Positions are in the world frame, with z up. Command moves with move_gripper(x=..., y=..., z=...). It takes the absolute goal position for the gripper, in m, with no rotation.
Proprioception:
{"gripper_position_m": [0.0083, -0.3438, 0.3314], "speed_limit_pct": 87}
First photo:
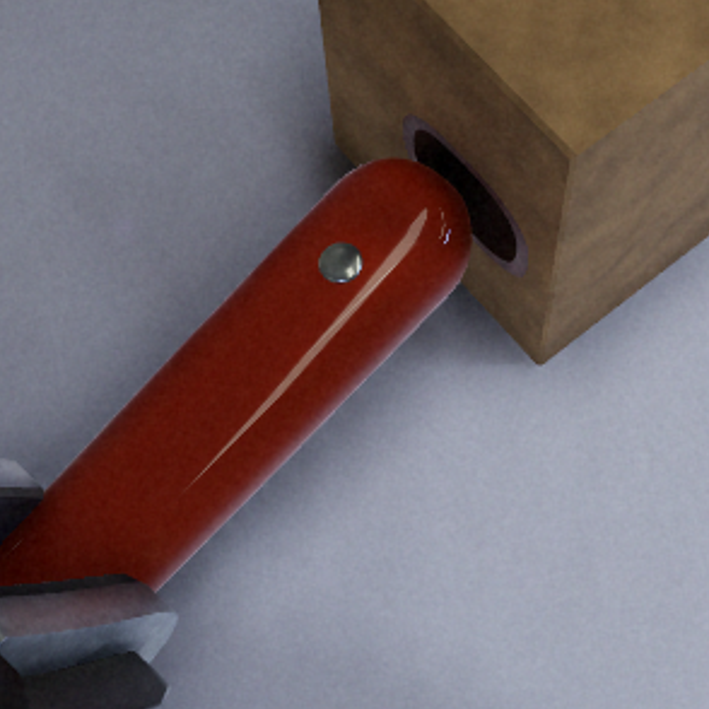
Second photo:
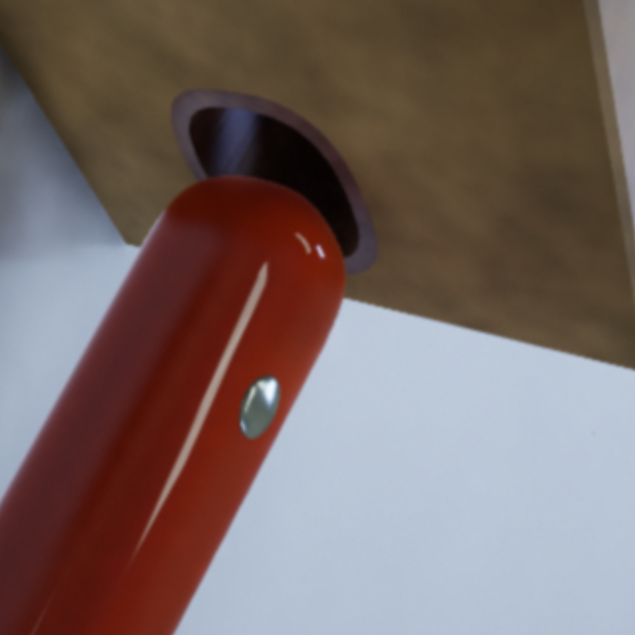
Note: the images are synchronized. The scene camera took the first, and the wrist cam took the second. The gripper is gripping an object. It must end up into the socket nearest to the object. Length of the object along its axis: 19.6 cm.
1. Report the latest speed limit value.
87%
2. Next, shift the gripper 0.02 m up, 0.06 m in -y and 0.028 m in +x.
move_gripper(x=0.0363, y=-0.4038, z=0.3514)
